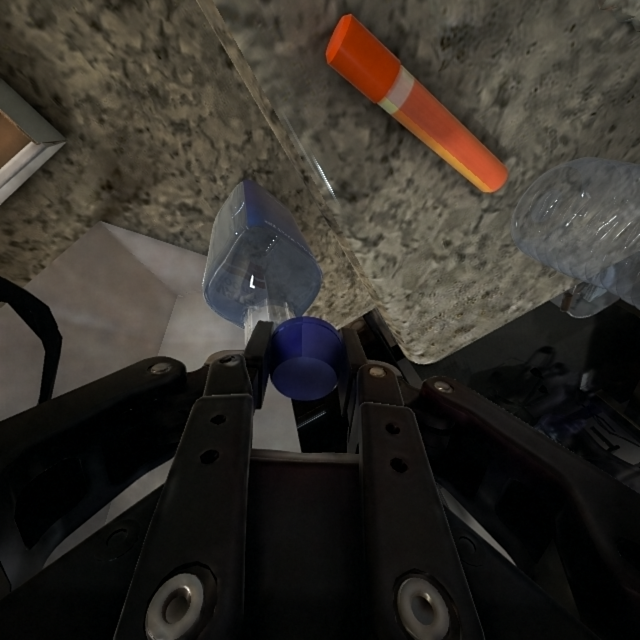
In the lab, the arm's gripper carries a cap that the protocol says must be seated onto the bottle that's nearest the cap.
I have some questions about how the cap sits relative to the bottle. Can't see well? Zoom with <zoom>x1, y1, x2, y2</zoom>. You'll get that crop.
<zoom>210, 270, 400, 460</zoom>
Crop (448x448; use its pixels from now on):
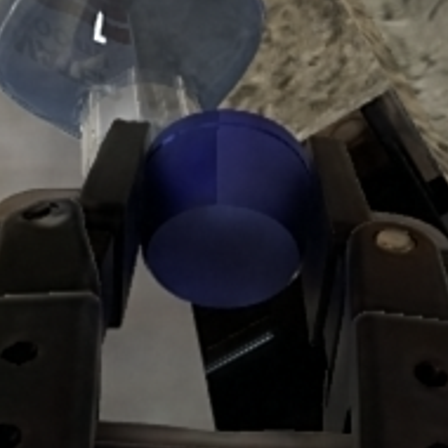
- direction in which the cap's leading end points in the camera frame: [-0.01, -0.60, 0.80]
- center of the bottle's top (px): [149, 167]
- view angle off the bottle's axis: 42°
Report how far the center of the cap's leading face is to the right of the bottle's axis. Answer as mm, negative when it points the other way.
15
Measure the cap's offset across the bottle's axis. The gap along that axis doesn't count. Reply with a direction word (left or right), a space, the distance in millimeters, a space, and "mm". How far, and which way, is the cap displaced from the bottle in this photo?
right 15 mm
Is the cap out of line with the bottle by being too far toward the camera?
Yes
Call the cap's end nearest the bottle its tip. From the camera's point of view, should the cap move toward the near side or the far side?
Toward the far side.
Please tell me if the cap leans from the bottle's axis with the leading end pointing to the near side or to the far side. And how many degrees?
3° to the far side
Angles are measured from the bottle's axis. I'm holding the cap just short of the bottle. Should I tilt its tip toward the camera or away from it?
Toward the camera.
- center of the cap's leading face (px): [226, 173]
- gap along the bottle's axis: 9 mm
